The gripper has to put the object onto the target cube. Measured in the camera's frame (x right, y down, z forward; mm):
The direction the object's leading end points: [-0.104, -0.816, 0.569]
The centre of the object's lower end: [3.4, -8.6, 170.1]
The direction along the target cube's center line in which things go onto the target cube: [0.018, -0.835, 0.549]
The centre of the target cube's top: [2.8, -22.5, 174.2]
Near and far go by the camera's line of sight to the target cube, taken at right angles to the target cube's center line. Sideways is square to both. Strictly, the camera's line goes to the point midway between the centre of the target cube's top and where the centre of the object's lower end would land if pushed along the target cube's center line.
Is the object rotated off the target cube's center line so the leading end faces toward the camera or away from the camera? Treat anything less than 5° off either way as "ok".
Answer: ok

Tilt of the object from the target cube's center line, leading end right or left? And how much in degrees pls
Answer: left, 7°

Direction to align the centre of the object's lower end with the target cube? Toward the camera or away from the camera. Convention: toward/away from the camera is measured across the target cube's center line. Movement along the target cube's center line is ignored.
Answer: toward

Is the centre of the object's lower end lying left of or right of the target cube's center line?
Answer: right
